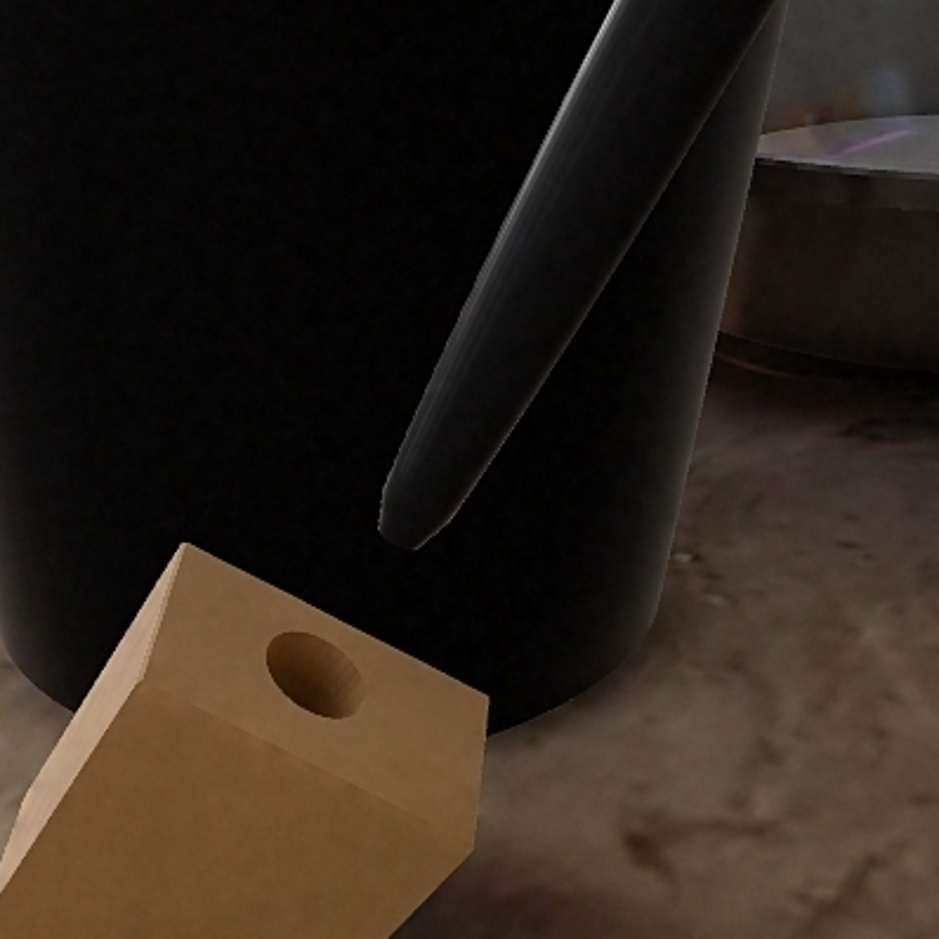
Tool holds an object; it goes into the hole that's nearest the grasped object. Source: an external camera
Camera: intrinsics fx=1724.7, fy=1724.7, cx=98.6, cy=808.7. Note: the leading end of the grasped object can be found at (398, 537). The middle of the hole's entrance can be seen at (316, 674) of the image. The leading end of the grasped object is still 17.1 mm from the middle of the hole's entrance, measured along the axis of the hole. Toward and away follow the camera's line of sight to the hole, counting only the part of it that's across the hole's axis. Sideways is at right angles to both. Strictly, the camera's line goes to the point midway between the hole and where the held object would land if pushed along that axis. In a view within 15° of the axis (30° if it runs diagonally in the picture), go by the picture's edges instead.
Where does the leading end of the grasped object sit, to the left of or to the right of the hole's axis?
left
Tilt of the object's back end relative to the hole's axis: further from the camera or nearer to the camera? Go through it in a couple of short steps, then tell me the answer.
If it were straight, the object would be seen about 57° from end-on
It's seen about 67° from end-on
Its back end leans 67 - 57 = 10° further from the camera, so its leading end points nearer to the camera
So: further
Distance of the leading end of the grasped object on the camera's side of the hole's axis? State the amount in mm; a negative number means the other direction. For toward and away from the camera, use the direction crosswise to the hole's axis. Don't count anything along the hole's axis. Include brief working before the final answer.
Leading end at (398, 537), hole at (316, 674)
Gap along the axis ≈ 17.1 mm
Pushed straight in, it lands at (311, 653)
Its miss has a component of 13.5 px further from the camera
Scale that way ≈ 6.14 px/mm
Offset = 13.5 / 6.14 = 2.2 mm
So: -2.2
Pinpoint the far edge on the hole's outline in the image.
(336, 646)
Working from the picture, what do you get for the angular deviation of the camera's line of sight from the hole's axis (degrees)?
52°
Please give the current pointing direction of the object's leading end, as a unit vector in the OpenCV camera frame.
[-0.36, 0.73, 0.58]
